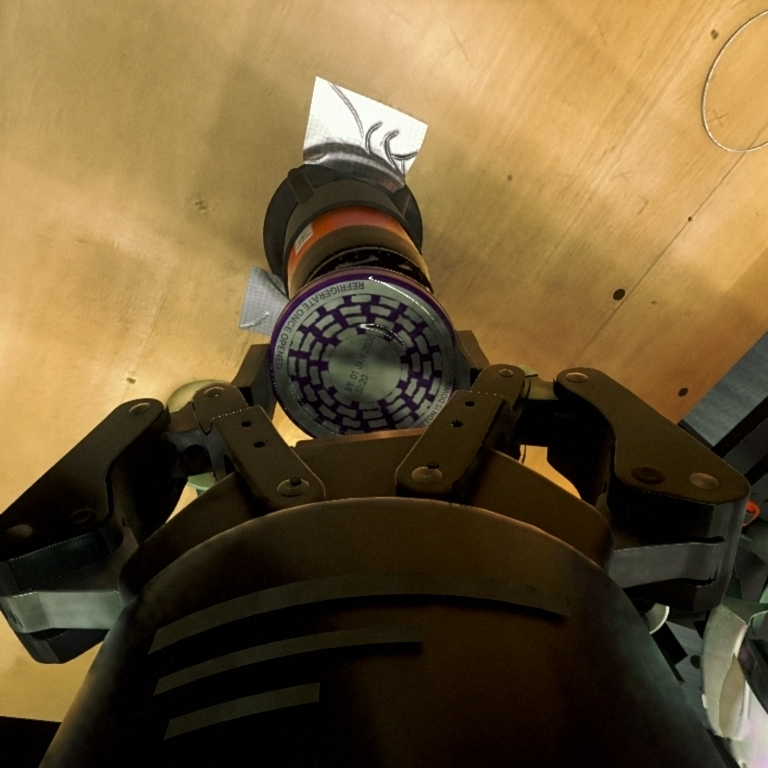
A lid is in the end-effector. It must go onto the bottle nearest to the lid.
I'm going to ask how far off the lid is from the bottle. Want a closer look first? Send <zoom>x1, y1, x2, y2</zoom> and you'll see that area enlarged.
<zoom>150, 90, 530, 470</zoom>
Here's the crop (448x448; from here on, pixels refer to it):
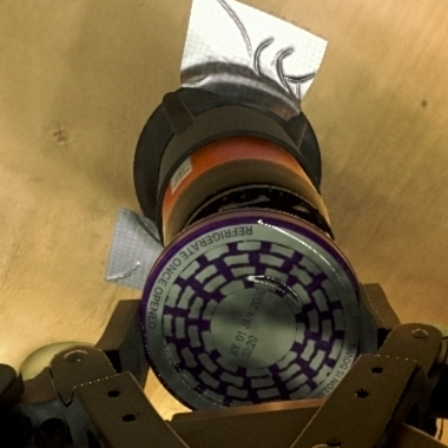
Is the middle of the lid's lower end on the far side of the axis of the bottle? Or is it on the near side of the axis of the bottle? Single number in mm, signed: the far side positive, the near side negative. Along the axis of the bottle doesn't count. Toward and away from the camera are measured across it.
-11.9
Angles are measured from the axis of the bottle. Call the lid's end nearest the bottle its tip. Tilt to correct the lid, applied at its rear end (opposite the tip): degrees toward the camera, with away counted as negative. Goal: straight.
-9.8°
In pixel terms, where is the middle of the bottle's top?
(260, 278)
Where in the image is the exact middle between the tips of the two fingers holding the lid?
(252, 312)
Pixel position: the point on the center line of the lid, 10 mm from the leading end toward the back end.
(253, 332)
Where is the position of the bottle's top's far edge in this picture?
(279, 342)
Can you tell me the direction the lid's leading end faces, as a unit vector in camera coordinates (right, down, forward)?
[-0.04, -0.40, 0.92]
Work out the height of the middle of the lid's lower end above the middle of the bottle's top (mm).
49.0
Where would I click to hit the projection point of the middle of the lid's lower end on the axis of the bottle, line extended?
(282, 345)
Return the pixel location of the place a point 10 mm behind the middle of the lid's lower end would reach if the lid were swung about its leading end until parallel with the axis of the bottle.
(257, 336)
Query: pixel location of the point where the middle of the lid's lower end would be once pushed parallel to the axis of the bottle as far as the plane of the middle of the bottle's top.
(235, 255)
